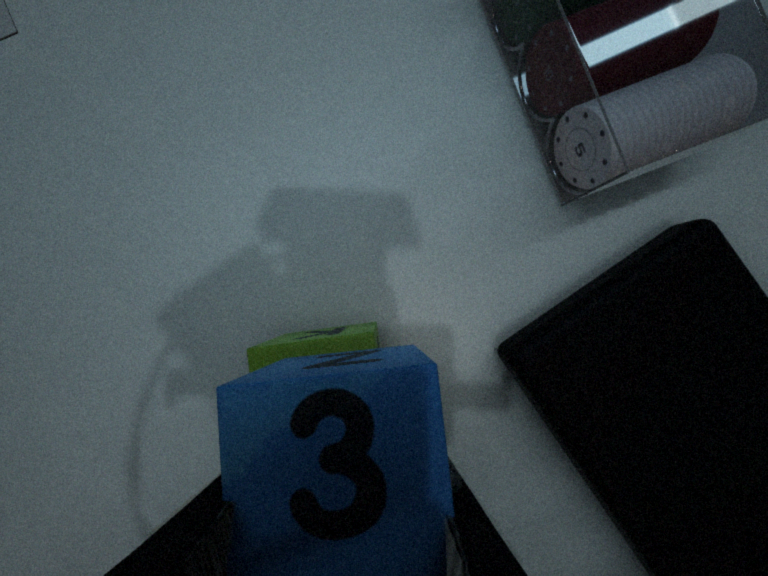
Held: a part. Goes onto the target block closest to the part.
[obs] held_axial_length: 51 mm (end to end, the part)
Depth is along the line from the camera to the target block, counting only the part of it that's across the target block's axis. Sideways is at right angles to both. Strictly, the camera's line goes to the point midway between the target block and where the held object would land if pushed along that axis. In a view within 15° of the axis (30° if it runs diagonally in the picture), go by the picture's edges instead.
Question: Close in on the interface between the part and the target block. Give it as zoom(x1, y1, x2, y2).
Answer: zoom(190, 166, 600, 576)
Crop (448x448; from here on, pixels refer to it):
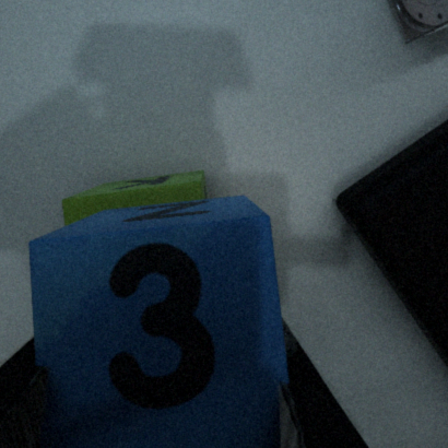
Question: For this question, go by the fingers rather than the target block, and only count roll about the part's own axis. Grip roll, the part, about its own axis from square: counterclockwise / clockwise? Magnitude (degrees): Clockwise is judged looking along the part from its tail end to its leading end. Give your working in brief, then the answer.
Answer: Across its leading end, its midline runs from (108, 284) to (253, 268)
Square in the fingers, that would run from (108, 273) to (253, 279)
So it's rolled about 9° counterclockwise
=> counterclockwise, 9°
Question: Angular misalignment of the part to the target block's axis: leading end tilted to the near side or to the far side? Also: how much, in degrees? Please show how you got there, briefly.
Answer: Leading end at (181, 276)
50 mm back along its center line: (161, 355)
If it were straight, that would be at (158, 373)
The difference has a component of 17.4 px to the near side
At about 5.16 px/mm, that's 17.4 / 5.16 = 3.4 mm
Its tail end leans asin(3.4 / 50) = 4° that way, so its leading end points to the far side
=> far side, 4°
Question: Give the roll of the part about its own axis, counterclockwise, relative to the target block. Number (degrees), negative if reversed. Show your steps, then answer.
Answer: Across its leading end, its midline runs from (108, 284) to (253, 268)
Matched to the target block, that would run from (108, 286) to (253, 266)
So it's rolled about 2° clockwise
=> -2
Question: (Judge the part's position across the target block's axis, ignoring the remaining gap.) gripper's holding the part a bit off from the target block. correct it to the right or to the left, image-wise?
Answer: to the left
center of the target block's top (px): (139, 259)
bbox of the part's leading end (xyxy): [103, 194, 261, 361]
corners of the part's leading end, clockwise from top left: (103, 209), (245, 194), (261, 344), (114, 361)
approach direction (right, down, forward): [0.00, 0.02, 1.00]
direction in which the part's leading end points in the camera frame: [-0.01, 0.09, 1.00]
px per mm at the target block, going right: 2.8
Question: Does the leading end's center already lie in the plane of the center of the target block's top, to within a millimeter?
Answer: no
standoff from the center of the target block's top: 6.2 mm
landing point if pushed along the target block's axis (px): (182, 269)
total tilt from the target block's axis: 4°
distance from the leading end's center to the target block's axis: 15.8 mm
